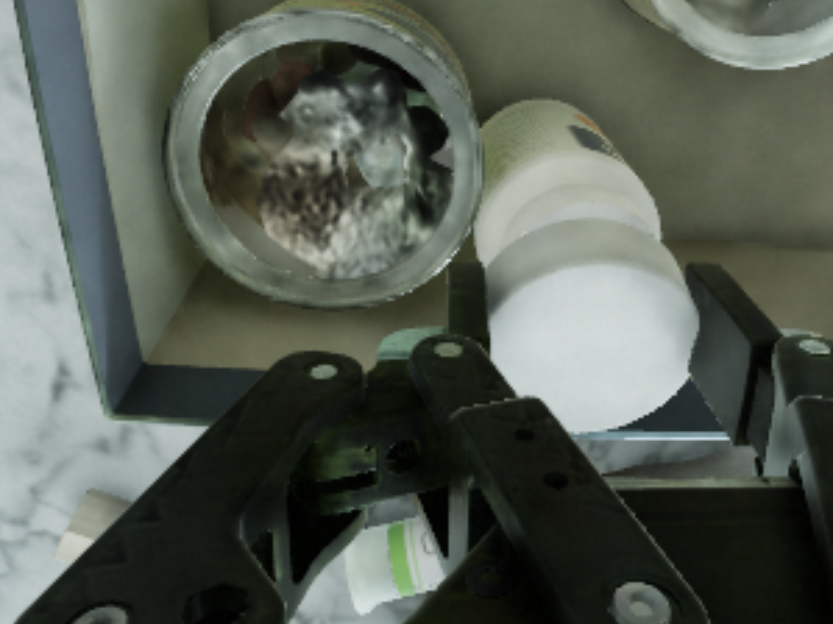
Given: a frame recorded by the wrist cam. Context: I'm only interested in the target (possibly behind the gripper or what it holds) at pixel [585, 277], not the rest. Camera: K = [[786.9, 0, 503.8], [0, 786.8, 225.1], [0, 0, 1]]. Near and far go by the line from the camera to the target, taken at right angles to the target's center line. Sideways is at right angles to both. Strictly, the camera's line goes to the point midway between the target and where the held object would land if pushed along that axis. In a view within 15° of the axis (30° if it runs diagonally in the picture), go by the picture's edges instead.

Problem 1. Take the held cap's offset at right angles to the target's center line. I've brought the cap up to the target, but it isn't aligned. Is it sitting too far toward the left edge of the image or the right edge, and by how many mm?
The left edge, 4.2 mm
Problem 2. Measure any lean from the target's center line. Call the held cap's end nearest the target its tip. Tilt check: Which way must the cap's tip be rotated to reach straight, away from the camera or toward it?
The tip must be rotated 10° away from the camera.
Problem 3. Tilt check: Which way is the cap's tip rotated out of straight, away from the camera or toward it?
The tip is rotated 10° toward the camera.
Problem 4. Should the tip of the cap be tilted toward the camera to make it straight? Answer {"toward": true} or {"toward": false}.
{"toward": false}
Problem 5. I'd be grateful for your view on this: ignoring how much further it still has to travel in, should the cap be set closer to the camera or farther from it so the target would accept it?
farther
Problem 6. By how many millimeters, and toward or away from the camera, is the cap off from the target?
6.8 mm toward the camera.
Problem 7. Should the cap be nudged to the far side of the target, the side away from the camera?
Yes
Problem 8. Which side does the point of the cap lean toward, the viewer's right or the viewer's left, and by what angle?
The viewer's right, 6°
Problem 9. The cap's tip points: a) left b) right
b
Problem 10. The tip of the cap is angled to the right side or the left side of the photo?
It is angled to the right side.
